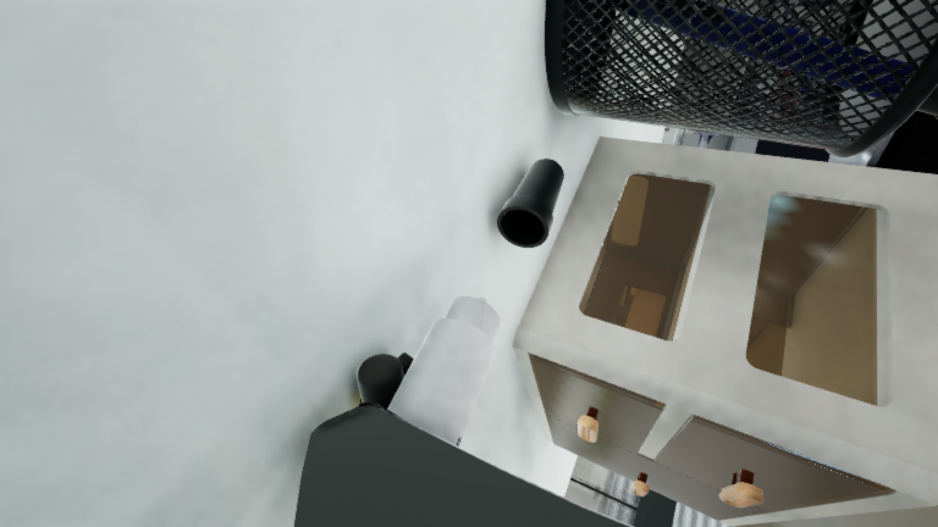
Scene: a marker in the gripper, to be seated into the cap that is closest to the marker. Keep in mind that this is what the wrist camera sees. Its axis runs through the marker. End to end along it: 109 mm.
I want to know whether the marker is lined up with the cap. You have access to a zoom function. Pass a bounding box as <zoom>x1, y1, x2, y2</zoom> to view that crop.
<zoom>330, 167, 690, 527</zoom>
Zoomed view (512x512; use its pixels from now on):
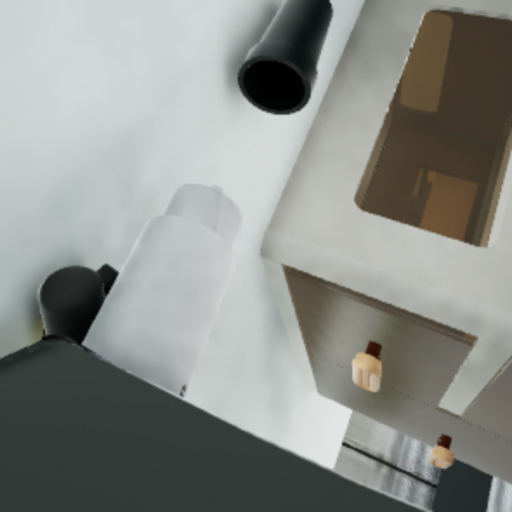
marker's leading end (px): (217, 187)
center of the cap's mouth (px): (273, 86)
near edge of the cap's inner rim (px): (284, 63)
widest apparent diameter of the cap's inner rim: 64 px
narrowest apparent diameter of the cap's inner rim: 47 px
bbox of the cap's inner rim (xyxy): [243, 60, 305, 110]
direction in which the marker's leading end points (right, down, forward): [0.36, -0.68, 0.64]
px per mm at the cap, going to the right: 4.6
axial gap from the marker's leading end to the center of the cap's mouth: 34 mm
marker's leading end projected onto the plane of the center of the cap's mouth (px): (272, 69)

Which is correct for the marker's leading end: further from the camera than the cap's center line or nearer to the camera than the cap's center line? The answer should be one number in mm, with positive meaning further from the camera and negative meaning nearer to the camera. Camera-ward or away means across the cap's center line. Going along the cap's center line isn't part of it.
-4

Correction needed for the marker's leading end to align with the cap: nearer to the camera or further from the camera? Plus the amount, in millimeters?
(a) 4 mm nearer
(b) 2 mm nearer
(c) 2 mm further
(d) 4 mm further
d

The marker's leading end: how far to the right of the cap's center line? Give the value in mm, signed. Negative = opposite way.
-2
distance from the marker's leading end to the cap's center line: 5 mm
